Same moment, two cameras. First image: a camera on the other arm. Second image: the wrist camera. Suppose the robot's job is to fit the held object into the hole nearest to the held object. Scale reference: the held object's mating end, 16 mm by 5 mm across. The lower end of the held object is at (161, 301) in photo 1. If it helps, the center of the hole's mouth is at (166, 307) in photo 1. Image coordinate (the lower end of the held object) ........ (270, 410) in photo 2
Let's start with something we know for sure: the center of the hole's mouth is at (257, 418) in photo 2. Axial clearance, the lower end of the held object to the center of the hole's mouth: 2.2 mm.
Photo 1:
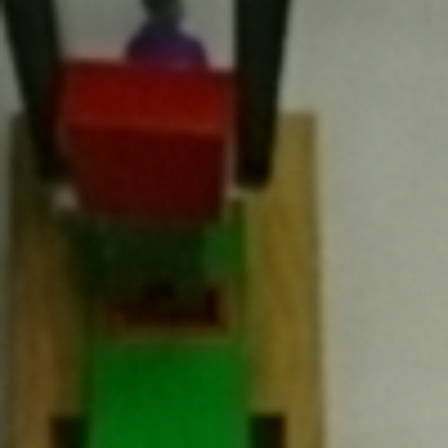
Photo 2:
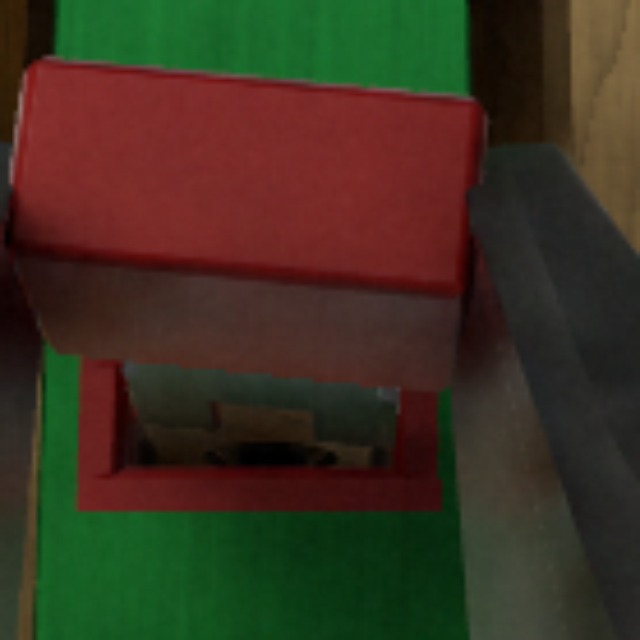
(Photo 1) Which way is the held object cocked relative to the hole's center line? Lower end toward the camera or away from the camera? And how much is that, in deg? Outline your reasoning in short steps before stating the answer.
If it were straight, the held object would be seen about 26° from end-on
It's seen about 28° from end-on
Its top leans 28 - 26 = 2° away from the camera, so its lower end points toward the camera
So: toward, 2 degrees

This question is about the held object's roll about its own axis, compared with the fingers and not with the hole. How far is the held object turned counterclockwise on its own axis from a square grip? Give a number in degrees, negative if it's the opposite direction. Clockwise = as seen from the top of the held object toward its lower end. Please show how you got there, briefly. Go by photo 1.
Across its lower end, its midline runs from (119, 298) to (202, 305)
Square in the fingers, that would run from (119, 302) to (202, 301)
So it's rolled about 5° clockwise
So: -5

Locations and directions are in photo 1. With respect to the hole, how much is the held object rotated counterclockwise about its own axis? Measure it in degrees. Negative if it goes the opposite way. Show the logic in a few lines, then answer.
Across its lower end, its midline runs from (119, 298) to (202, 305)
Matched to the hole, that would run from (119, 302) to (202, 301)
So it's rolled about 6° clockwise
So: -6
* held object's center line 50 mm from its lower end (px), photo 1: (147, 104)
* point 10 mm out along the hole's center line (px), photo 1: (165, 280)
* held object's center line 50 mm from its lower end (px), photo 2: (246, 184)
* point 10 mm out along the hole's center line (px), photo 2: (250, 377)
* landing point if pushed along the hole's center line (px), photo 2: (271, 419)
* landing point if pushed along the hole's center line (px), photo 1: (161, 307)

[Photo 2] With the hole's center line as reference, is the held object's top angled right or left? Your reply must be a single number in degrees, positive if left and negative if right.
-1
